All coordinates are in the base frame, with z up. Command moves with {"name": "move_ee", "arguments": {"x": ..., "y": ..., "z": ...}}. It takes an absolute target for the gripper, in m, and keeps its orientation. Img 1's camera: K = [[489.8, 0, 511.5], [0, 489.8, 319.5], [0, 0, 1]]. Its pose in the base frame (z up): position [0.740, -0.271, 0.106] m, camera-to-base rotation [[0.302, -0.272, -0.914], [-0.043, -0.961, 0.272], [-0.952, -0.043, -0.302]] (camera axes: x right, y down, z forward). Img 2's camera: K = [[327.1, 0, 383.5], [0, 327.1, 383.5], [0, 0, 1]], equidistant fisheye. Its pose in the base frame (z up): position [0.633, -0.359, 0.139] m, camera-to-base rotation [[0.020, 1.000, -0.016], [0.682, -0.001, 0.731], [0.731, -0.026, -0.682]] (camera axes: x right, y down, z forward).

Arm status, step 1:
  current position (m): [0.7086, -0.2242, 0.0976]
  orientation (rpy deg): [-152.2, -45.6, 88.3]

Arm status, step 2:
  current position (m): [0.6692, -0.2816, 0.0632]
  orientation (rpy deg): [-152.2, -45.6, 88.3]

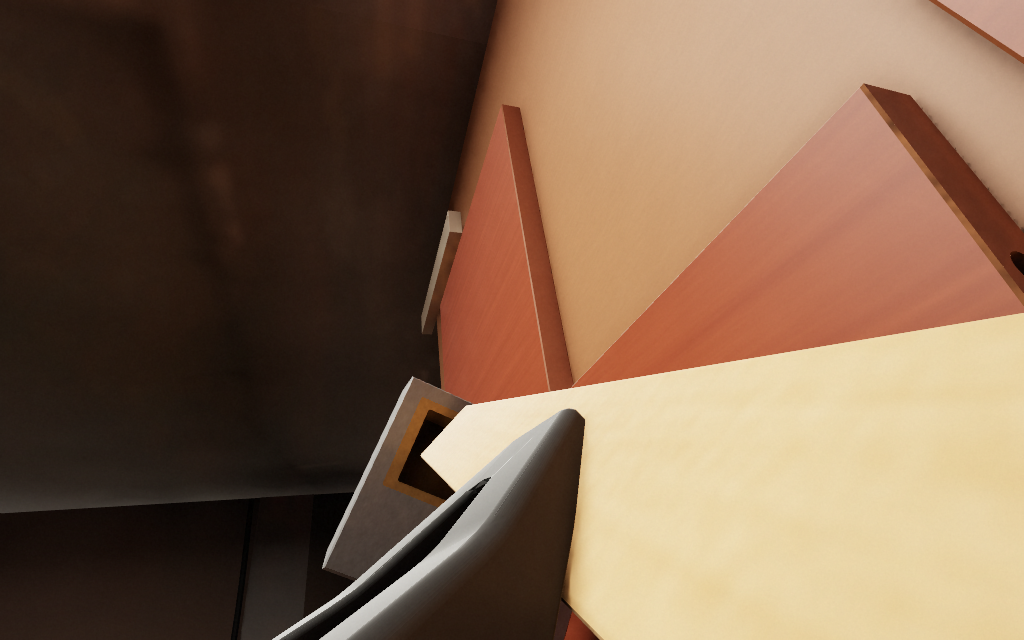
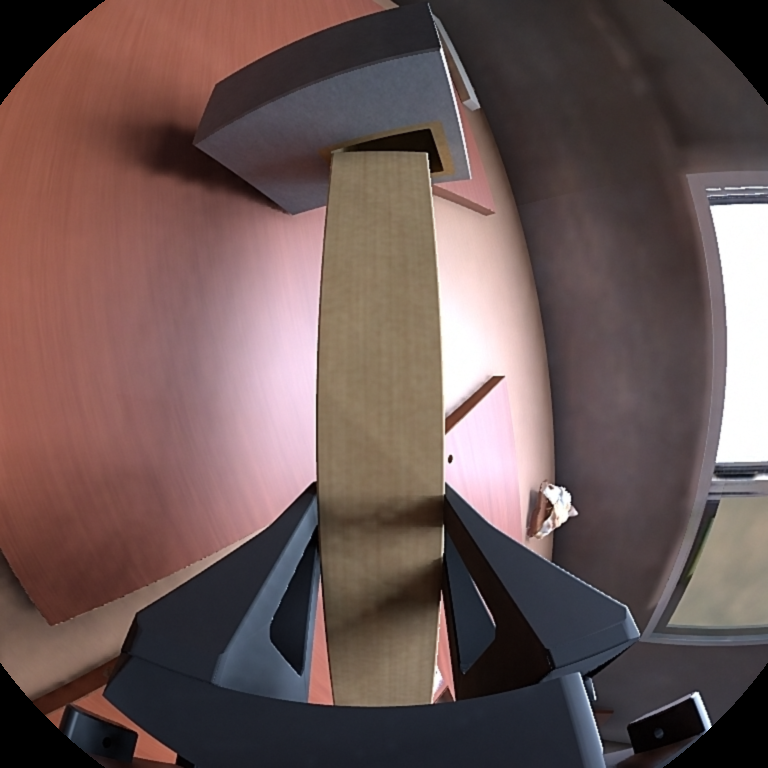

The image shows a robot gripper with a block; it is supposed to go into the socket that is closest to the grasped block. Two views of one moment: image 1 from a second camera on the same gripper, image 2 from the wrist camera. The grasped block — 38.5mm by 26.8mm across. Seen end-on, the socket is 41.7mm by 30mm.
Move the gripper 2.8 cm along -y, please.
{"name": "move_ee", "arguments": {"x": 0.6692, "y": -0.3096, "z": 0.0632}}
